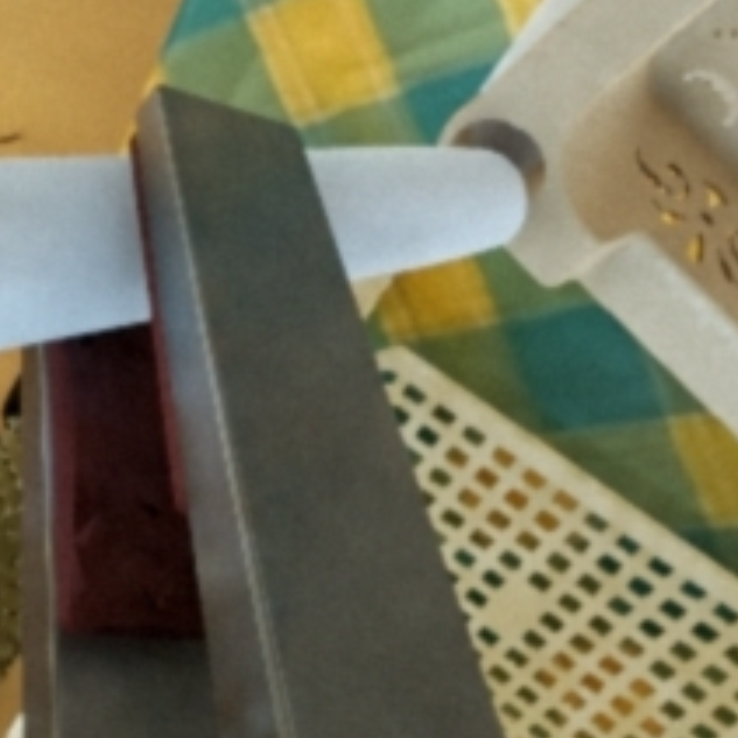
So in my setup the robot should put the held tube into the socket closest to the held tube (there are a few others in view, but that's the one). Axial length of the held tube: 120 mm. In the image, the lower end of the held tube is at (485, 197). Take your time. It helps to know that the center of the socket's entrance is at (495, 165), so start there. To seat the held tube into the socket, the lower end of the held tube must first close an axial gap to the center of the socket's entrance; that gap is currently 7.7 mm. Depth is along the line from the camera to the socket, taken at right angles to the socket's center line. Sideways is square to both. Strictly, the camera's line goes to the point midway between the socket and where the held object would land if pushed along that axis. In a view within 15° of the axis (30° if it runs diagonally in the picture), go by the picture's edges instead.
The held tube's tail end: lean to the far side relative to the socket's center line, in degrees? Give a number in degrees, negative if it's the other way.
-9
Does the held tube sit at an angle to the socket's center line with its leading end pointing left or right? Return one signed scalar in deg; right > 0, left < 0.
+27
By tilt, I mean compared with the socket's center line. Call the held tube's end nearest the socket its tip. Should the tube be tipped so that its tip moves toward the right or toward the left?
Its tip should move toward the left.
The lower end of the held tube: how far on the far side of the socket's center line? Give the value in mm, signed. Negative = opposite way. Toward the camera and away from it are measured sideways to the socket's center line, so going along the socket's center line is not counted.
+2.1
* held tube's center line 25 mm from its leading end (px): (386, 208)
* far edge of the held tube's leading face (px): (462, 235)
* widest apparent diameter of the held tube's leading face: 98 px
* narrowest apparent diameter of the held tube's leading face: 82 px
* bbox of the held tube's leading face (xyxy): [445, 149, 528, 246]
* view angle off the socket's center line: 27 deg
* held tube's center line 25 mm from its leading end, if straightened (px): (444, 277)
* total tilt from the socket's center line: 28 deg
